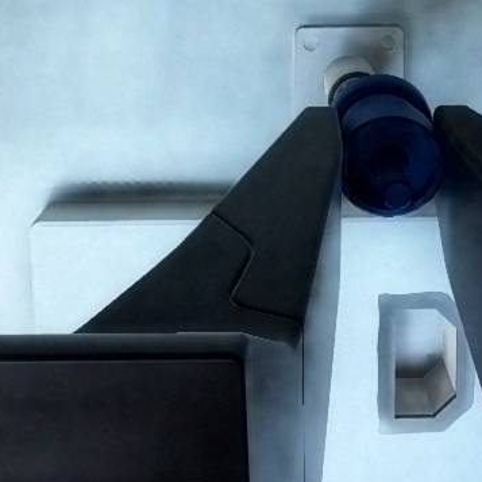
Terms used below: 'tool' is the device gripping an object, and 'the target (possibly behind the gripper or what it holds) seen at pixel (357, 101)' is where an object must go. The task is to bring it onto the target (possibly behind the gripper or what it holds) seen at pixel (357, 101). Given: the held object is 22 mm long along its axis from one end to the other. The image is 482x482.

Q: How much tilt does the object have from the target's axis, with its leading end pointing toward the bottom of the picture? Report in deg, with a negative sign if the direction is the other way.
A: -7.9

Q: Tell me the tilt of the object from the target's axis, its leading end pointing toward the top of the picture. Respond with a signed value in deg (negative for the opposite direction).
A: +7.9

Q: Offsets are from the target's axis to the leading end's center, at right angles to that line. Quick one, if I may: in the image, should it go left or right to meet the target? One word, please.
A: left

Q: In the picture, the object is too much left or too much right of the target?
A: Too much right

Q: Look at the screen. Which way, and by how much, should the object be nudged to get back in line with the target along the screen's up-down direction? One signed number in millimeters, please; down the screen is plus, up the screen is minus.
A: -2.6 mm

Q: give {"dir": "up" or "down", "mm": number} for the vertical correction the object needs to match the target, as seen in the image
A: {"dir": "up", "mm": 2.6}

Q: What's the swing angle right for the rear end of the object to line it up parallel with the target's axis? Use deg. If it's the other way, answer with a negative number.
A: +0.6

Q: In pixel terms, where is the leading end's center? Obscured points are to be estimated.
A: [378, 122]

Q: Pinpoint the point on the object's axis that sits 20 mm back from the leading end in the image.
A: [395, 186]

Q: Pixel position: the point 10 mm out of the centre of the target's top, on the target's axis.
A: [364, 117]

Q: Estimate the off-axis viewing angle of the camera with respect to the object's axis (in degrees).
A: 22.5 deg

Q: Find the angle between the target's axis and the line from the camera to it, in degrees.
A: 13.4 deg

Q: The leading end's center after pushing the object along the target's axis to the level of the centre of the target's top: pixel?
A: [377, 119]

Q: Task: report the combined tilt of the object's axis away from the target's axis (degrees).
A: 7.9 deg
